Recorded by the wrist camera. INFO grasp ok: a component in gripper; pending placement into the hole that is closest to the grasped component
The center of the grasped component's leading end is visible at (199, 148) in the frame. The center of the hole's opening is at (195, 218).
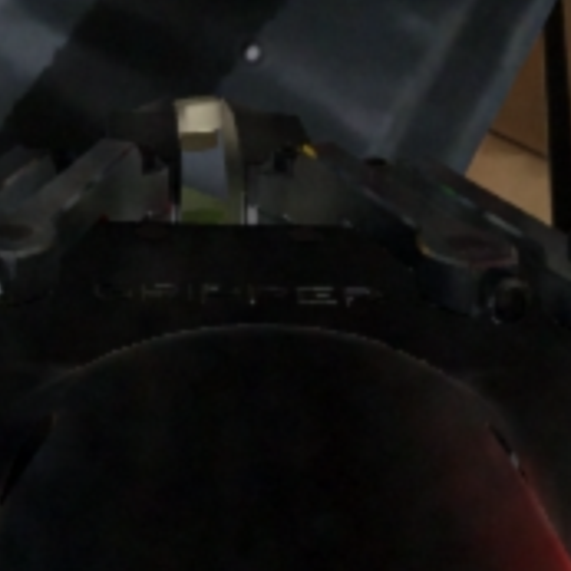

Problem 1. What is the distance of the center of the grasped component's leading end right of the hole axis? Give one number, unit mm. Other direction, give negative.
2.7
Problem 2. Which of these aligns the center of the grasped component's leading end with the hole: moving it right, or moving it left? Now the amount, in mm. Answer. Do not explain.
2.7 mm left
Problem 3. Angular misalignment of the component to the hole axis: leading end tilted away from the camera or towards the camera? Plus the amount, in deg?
2° towards
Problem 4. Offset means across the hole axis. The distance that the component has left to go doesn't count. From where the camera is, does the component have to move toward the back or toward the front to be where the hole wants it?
front
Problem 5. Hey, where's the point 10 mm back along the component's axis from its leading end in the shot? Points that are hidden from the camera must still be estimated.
(193, 100)
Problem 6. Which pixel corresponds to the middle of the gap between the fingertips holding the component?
(194, 106)
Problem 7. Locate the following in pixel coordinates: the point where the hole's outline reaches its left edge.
(162, 222)
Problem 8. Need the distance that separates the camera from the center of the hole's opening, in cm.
22.9 cm
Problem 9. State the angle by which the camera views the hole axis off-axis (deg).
76
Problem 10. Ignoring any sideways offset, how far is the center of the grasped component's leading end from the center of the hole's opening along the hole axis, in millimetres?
12.3 mm
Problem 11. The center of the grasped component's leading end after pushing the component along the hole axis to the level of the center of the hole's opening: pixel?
(207, 206)
